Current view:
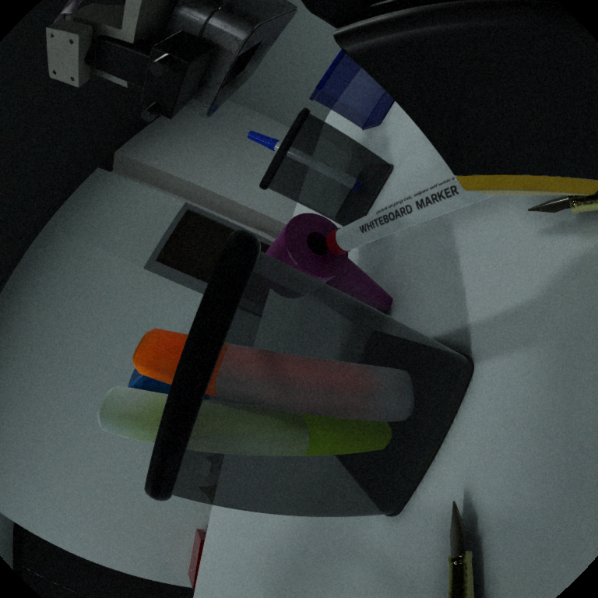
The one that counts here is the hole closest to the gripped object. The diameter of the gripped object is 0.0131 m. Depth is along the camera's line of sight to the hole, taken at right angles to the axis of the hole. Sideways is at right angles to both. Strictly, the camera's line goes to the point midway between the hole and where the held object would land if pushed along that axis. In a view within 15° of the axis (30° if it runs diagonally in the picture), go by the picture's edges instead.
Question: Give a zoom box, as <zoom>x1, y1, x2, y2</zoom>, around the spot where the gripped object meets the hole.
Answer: <zoom>300, 140, 460, 300</zoom>
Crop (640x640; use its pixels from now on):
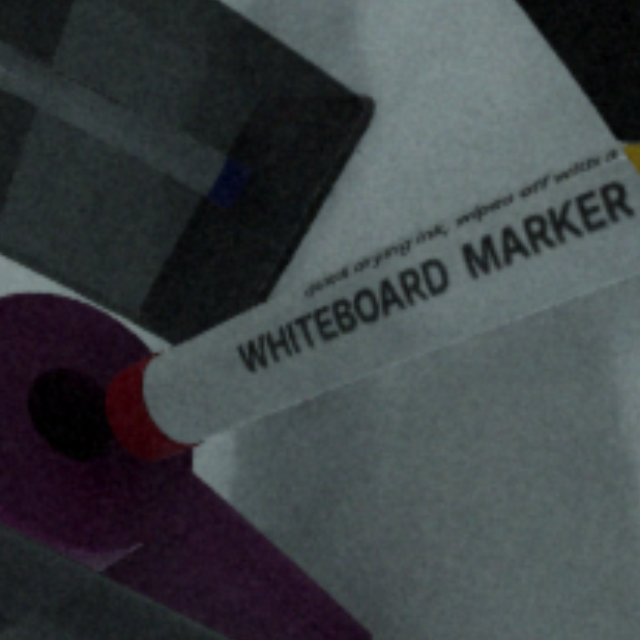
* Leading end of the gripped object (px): (142, 414)
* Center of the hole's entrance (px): (74, 413)
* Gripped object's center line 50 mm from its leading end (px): (450, 280)
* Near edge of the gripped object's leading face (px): (115, 439)
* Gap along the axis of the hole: 0.6 cm
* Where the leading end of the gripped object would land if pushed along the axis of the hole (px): (119, 433)
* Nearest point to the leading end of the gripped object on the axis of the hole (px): (96, 393)
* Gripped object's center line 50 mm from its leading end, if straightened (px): (396, 205)
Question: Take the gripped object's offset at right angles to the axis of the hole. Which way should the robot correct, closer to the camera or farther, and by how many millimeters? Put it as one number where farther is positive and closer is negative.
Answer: -4 mm
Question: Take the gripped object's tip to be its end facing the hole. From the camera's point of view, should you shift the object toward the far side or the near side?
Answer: The near side
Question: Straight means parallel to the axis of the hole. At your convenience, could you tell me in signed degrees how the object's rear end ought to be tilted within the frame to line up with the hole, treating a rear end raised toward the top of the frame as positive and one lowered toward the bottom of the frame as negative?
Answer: +10.8°
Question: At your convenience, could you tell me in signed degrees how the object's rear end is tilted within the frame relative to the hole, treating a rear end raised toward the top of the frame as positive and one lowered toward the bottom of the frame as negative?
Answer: -10.8°
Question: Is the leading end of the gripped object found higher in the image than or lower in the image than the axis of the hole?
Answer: Lower
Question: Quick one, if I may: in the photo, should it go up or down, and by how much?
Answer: Up, 6 mm
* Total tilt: 10.8 degrees
